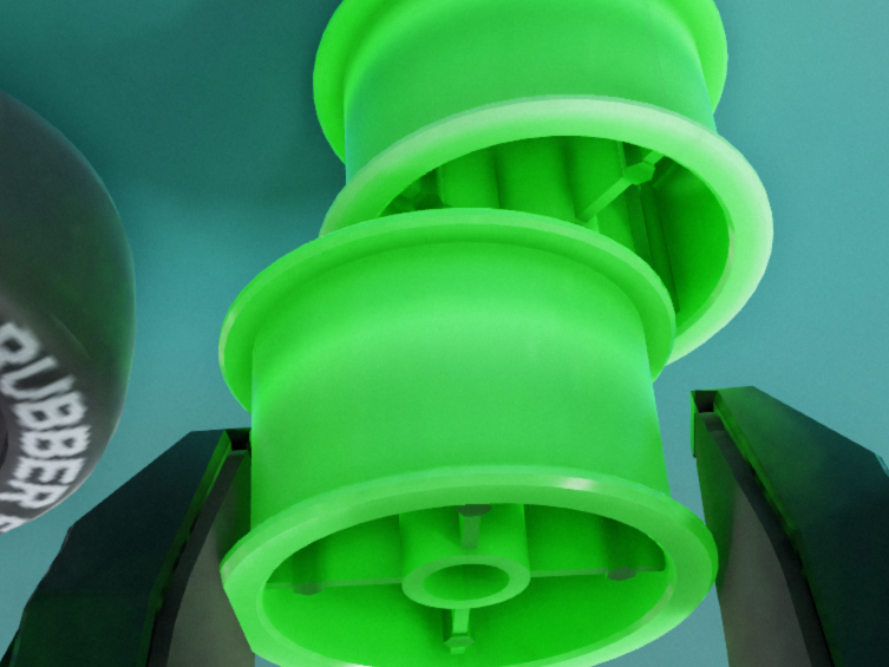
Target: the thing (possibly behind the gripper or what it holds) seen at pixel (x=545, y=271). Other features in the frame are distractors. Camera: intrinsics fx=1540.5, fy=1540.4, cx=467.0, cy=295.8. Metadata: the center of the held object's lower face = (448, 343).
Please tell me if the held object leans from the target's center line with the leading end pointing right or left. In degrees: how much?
0 deg
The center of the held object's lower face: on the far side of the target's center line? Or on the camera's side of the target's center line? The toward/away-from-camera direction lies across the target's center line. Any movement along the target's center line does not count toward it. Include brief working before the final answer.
Leading end at (448, 343), target at (545, 271)
Gap along the axis ≈ 2.9 mm
Pushed straight on, it lands at (445, 313)
Its miss has a component of 32.0 px away from the camera
Scale that way ≈ 8.34 px/mm
Offset = 32.0 / 8.34 = 3.8 mm
Answer: far side
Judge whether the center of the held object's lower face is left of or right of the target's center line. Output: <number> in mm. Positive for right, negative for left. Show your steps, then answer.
Leading end at (448, 343), target at (545, 271)
Gap along the axis ≈ 2.9 mm
Pushed straight on, it lands at (445, 313)
Its miss has a component of 103.7 px left
Scale that way ≈ 13.33 px/mm
Offset = 103.7 / 13.33 = 7.8 mm
Answer: -7.8
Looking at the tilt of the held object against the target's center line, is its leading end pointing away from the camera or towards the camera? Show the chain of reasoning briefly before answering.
Leading end at (448, 343)
20 mm back along its center line: (467, 591)
If it were straight, that would be at (466, 582)
The difference has a component of 10.2 px away from the camera
At about 7.15 px/mm, that's 10.2 / 7.15 = 1.4 mm
Its rear end leans asin(1.4 / 20) = 4° that way, so its leading end points towards the camera
Answer: towards
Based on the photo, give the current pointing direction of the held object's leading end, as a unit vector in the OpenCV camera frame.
[-0.07, -0.82, 0.57]
